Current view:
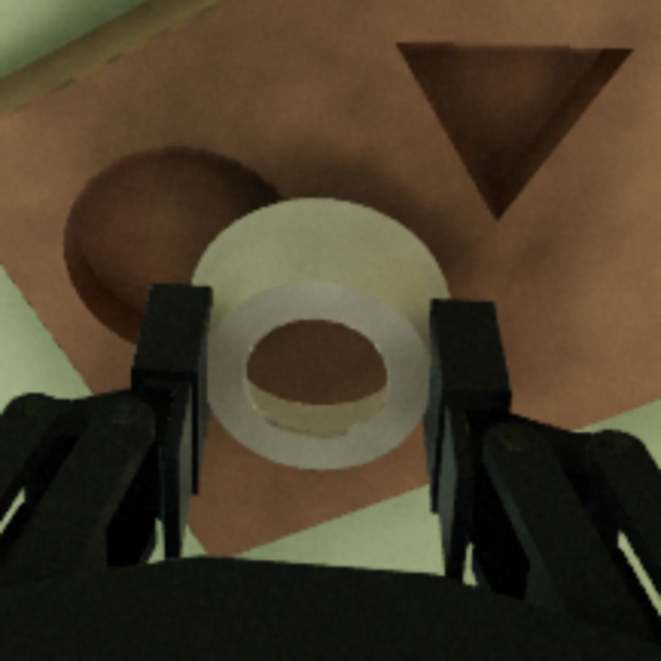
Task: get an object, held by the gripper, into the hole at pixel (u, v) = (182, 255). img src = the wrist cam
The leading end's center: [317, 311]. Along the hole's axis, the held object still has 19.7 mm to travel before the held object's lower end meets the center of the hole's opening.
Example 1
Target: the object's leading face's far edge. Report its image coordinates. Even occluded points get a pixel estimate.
[300, 415]
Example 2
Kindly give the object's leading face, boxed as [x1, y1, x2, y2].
[189, 197, 450, 416]
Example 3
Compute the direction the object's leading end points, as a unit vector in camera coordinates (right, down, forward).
[0.13, -0.43, 0.90]
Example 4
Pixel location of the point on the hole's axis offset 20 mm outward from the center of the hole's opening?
[165, 328]
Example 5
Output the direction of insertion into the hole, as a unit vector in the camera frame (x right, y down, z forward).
[0.14, -0.42, 0.90]
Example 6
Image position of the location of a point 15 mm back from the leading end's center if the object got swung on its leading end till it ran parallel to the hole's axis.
[314, 375]
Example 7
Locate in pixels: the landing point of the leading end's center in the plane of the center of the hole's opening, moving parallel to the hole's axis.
[321, 239]
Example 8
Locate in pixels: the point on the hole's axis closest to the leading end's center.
[166, 327]
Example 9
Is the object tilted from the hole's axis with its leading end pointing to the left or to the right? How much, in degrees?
Left, 0.6 degrees
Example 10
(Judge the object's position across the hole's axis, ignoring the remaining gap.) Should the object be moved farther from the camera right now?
Yes
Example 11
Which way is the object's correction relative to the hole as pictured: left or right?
Left
